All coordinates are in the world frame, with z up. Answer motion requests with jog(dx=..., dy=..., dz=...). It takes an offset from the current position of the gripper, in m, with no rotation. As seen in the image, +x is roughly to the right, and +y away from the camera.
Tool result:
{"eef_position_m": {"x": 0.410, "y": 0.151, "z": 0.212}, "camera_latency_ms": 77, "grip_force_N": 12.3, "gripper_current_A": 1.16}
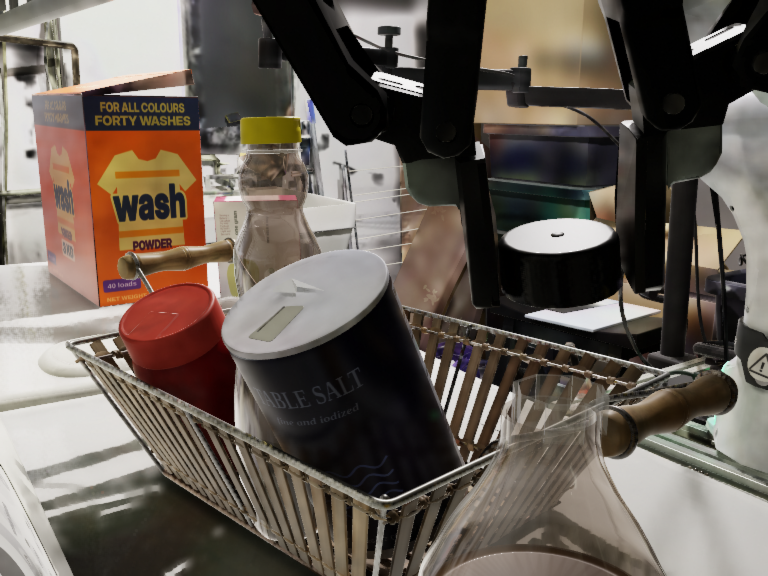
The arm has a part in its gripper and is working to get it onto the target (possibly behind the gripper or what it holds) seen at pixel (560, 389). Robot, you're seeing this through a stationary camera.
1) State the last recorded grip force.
12.3 N
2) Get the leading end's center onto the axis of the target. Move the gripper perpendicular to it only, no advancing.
jog(dx=0.001, dy=-0.003, dz=0.000)
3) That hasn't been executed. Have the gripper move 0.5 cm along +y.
jog(dx=0.000, dy=0.005, dz=0.000)
